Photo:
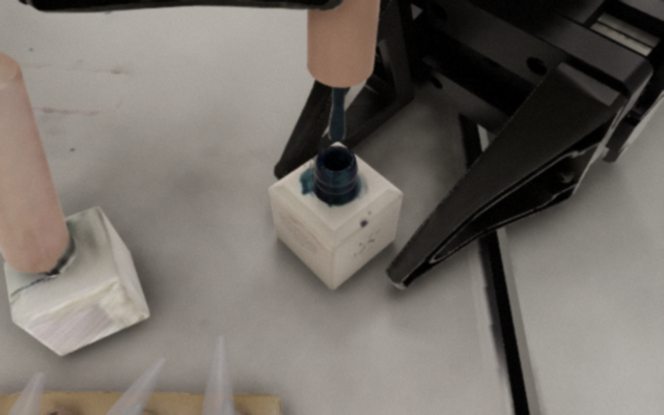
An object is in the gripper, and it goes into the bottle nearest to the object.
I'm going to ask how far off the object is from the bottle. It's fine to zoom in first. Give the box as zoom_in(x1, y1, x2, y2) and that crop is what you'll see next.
zoom_in(260, 60, 390, 190)
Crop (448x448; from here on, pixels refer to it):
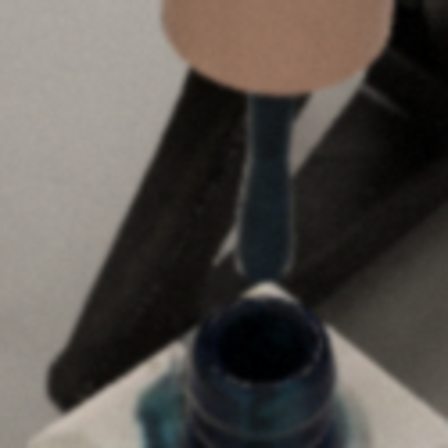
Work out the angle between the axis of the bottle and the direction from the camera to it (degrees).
41.2°
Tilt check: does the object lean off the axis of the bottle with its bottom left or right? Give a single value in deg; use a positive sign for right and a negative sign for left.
-1.4
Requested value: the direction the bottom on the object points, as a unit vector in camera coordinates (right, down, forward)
[-0.03, 0.57, 0.82]
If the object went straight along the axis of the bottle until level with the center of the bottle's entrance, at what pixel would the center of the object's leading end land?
(262, 306)
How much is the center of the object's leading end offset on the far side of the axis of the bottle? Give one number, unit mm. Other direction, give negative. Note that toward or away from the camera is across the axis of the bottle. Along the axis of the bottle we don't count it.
3.8
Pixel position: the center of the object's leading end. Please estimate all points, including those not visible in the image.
(262, 272)
